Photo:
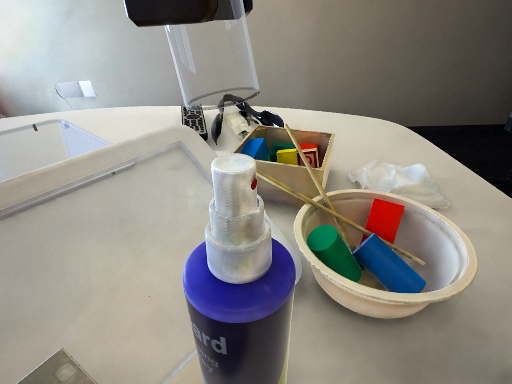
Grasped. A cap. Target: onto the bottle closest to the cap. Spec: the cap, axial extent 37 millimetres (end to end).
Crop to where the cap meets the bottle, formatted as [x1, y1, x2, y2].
[110, 0, 340, 230]
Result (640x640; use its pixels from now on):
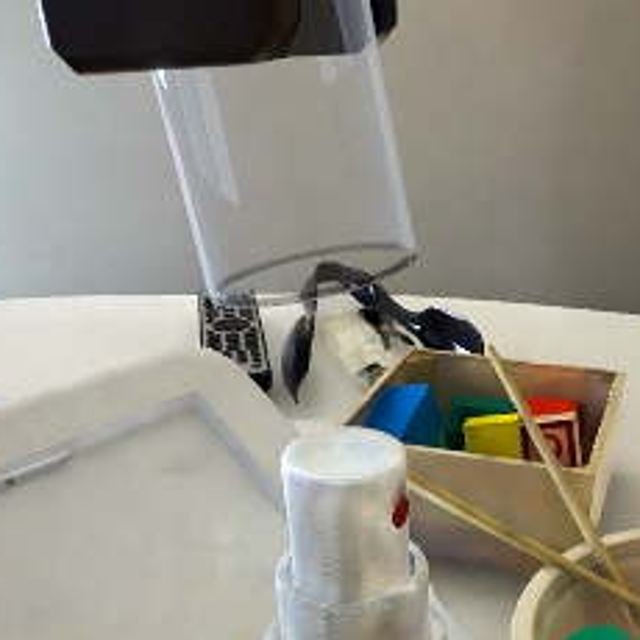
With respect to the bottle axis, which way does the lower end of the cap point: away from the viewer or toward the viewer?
toward
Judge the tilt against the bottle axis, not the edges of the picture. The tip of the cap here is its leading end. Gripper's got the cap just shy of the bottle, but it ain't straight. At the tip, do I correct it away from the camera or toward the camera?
Away
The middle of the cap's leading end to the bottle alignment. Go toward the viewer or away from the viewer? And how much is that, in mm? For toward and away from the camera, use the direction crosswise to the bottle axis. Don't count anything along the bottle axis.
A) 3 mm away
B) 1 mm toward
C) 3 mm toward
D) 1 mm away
A
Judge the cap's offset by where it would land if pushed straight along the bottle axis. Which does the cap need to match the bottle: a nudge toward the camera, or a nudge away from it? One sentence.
It needs a nudge away from the camera.
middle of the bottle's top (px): [343, 450]
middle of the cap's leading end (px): [314, 275]
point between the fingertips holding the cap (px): [255, 58]
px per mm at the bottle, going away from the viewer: 3.5
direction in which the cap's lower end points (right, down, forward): [0.17, 0.86, 0.49]
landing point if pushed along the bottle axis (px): [325, 463]
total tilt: 10°
